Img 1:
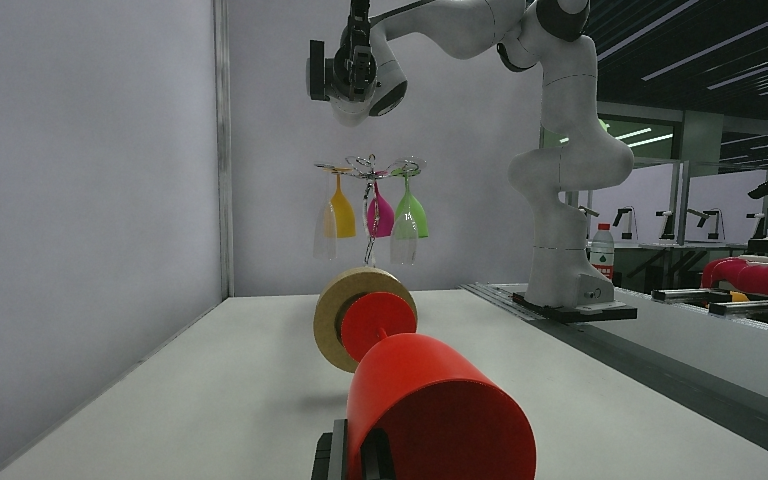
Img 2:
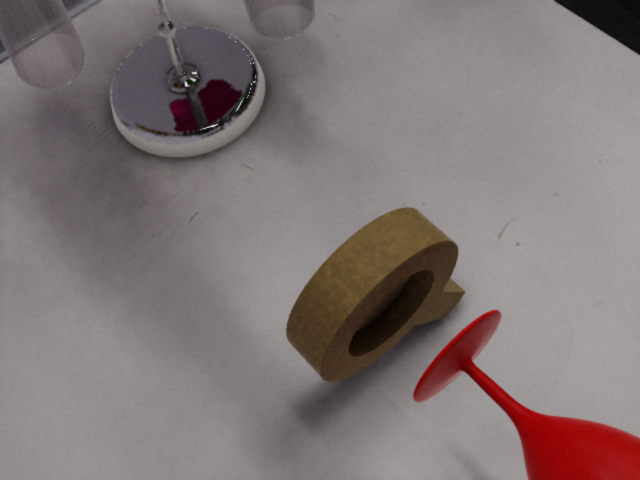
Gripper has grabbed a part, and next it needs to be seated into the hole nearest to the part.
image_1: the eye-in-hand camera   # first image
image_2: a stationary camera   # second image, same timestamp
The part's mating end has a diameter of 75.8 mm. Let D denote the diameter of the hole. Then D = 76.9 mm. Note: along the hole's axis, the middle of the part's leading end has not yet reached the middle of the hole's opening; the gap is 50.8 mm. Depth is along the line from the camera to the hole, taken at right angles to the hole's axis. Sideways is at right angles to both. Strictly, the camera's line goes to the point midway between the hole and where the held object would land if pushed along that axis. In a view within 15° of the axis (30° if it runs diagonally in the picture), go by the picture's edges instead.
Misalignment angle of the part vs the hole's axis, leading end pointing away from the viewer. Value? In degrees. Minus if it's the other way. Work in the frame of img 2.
1.2
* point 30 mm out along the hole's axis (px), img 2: (424, 345)
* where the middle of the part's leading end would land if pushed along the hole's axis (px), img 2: (398, 300)
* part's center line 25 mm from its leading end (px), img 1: (384, 339)
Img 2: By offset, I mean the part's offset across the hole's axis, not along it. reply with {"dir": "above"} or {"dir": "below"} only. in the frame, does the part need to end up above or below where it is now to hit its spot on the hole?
{"dir": "below"}
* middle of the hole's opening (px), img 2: (392, 313)
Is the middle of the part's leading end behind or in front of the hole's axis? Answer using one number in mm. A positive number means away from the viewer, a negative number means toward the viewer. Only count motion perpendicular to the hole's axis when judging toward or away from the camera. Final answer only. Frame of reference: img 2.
-10.9
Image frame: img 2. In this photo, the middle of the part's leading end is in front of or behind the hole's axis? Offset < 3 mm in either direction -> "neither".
in front
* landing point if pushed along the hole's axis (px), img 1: (372, 312)
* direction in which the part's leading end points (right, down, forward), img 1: [-0.19, -0.05, 0.98]
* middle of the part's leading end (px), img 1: (379, 329)
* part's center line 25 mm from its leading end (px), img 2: (486, 384)
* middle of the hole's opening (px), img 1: (367, 323)
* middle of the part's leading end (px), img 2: (456, 355)
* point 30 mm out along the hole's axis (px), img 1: (370, 334)
